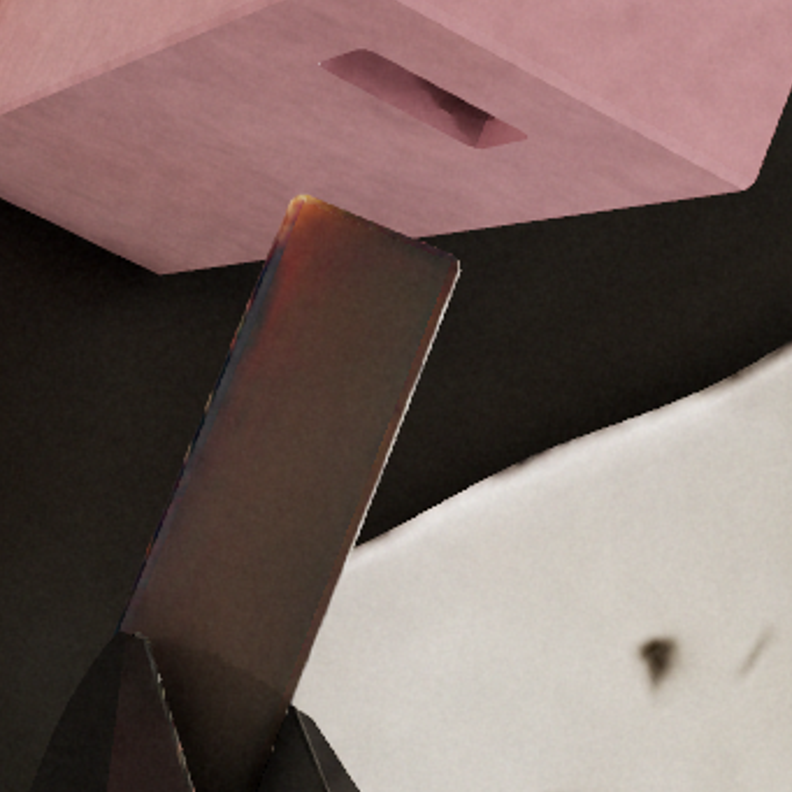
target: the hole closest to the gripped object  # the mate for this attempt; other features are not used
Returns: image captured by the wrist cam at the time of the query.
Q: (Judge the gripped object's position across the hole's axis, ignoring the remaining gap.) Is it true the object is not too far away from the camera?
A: No
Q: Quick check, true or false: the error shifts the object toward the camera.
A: False
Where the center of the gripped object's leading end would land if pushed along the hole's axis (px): [422, 117]
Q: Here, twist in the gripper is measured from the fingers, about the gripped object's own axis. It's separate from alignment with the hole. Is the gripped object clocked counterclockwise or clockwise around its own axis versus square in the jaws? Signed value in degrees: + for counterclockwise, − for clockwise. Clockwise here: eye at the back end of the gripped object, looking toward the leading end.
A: 19
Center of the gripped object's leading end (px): [373, 236]
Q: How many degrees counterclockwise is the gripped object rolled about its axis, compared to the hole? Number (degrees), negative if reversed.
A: 19
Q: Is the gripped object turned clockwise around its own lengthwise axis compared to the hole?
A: No
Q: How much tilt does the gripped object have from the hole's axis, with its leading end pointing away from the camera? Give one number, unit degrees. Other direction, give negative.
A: 7
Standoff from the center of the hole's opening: 7 mm
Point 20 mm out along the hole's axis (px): [287, 431]
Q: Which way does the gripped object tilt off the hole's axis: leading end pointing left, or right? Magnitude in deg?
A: 0°
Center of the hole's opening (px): [422, 100]
